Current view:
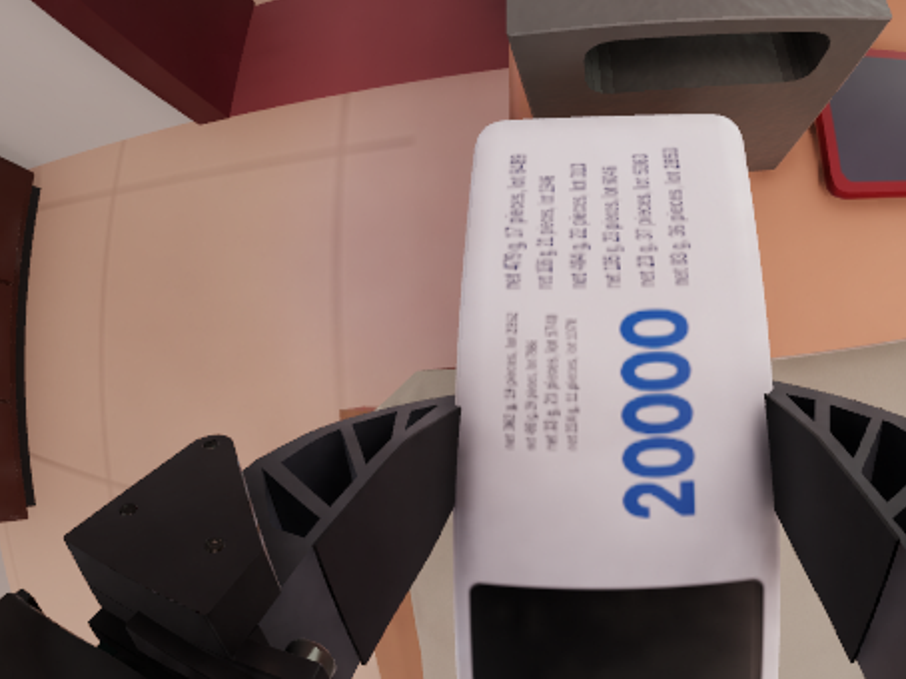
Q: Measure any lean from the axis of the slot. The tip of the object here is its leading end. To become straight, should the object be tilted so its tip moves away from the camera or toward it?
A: It should be tilted so its tip moves toward the camera.
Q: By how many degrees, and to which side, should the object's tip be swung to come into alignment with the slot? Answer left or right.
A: 3 degrees, left
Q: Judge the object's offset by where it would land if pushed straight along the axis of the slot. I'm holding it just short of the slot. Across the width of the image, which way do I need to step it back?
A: To the right.
